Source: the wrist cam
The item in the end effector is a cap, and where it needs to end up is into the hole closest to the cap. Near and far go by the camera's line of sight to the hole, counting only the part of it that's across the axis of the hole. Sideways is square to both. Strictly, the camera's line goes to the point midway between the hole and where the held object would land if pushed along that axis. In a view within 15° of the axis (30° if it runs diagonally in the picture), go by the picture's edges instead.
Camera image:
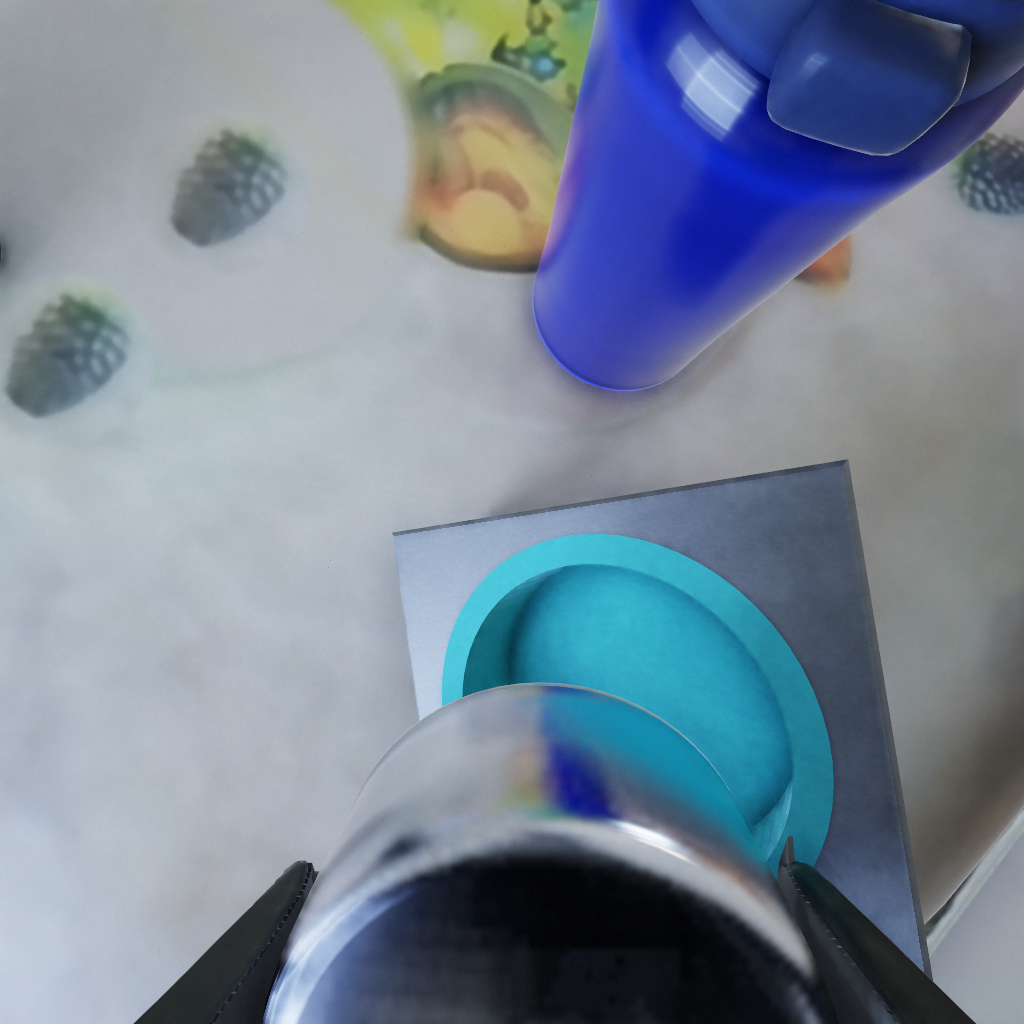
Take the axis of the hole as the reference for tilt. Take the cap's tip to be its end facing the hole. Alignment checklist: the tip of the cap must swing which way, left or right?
right
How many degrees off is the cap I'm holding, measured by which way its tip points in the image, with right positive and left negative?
-23°
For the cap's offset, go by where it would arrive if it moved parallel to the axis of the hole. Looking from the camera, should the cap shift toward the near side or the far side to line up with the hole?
Near side
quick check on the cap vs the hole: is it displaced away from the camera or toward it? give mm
away from the camera, 11.6 mm
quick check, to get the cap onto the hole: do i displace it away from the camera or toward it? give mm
toward the camera, 11.6 mm
